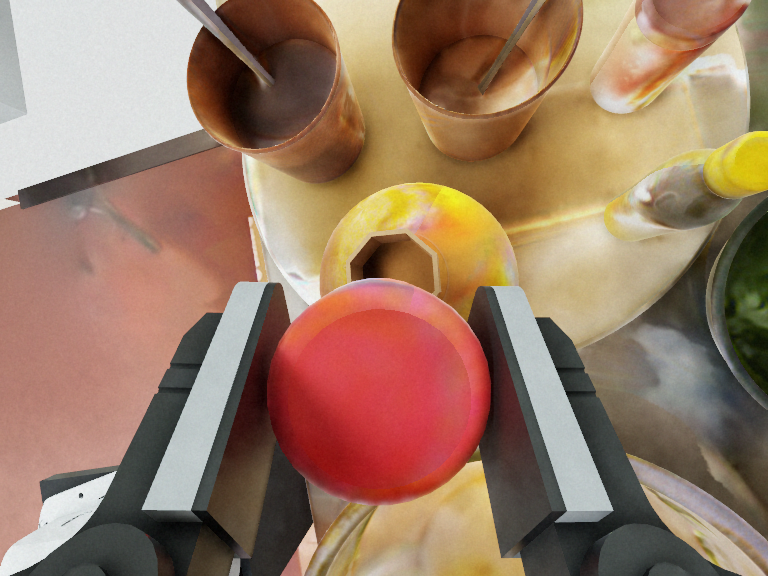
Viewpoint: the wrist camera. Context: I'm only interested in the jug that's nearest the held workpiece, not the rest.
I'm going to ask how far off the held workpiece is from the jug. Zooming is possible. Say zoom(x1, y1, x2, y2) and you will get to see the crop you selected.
zoom(170, 196, 550, 576)
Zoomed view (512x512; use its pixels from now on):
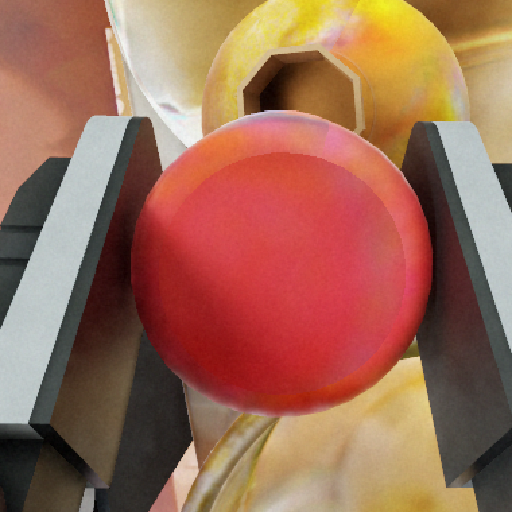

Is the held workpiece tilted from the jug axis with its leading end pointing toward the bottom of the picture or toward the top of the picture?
Up

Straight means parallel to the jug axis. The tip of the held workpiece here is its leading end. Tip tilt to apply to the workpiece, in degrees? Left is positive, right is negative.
-12°

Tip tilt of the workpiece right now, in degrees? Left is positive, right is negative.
+12°

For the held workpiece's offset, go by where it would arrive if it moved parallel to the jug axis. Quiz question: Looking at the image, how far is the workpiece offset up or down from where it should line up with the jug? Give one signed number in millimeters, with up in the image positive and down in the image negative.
-19.6 mm

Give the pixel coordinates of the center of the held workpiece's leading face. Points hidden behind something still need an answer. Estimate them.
(281, 224)

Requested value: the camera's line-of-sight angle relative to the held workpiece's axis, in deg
15°

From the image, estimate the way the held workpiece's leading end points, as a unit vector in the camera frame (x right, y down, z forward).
[-0.03, -0.06, 1.00]

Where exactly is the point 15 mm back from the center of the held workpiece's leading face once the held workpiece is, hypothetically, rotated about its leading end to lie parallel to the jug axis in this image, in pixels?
(256, 246)

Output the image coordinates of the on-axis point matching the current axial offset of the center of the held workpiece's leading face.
(260, 99)

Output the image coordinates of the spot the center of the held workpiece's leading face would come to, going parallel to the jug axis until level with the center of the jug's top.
(312, 196)
